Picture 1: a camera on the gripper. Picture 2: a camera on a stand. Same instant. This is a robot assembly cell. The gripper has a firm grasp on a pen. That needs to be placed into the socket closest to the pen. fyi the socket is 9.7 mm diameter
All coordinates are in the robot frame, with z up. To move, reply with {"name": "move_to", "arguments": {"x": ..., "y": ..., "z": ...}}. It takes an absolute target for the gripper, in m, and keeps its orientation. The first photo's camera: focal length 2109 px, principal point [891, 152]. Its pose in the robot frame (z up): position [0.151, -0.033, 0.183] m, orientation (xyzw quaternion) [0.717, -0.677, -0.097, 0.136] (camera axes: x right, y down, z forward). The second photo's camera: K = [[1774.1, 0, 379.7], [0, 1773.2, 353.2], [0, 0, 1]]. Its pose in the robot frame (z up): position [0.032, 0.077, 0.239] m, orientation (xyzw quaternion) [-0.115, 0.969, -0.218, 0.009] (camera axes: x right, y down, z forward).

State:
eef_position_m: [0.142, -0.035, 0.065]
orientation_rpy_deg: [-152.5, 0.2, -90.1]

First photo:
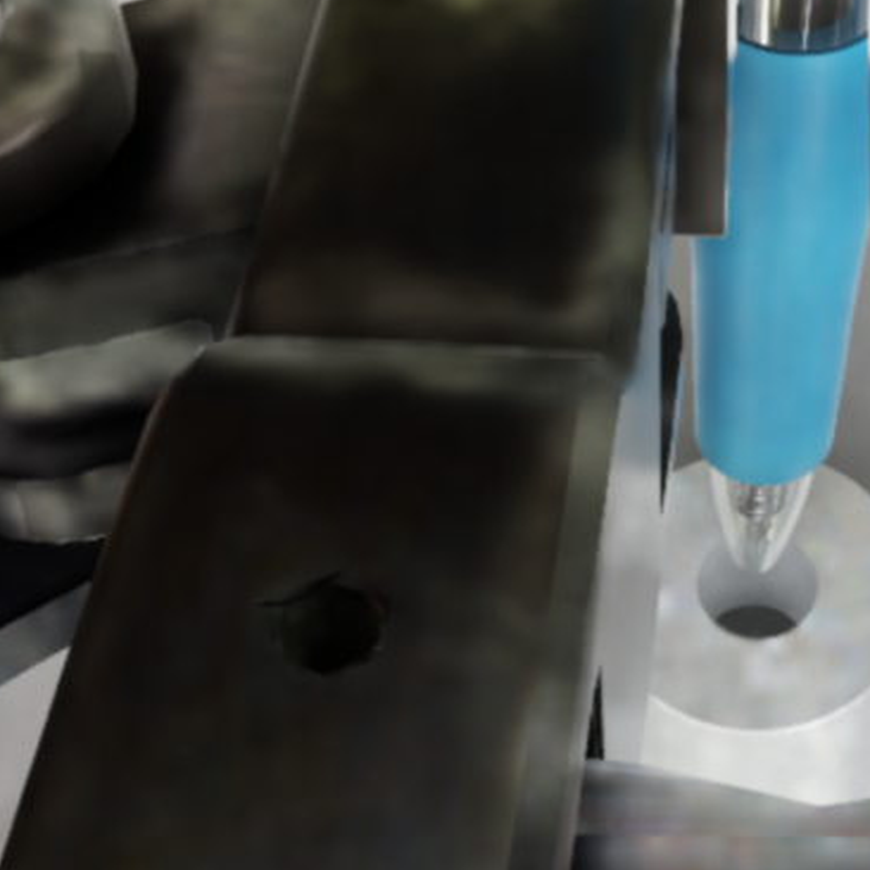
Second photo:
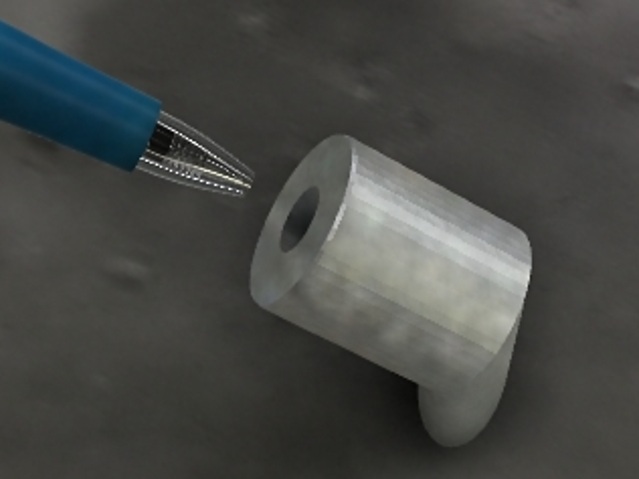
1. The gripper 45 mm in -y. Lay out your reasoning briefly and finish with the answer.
Now at [0.142, -0.035, 0.065]
Move by [0.000, -0.045, 0.000]
x: 0.142 + 0.000 = 0.142
y: -0.035 - 0.045 = -0.080
z: 0.065 + 0.000 = 0.065
Final answer: {"name": "move_to", "arguments": {"x": 0.142, "y": -0.080, "z": 0.065}}
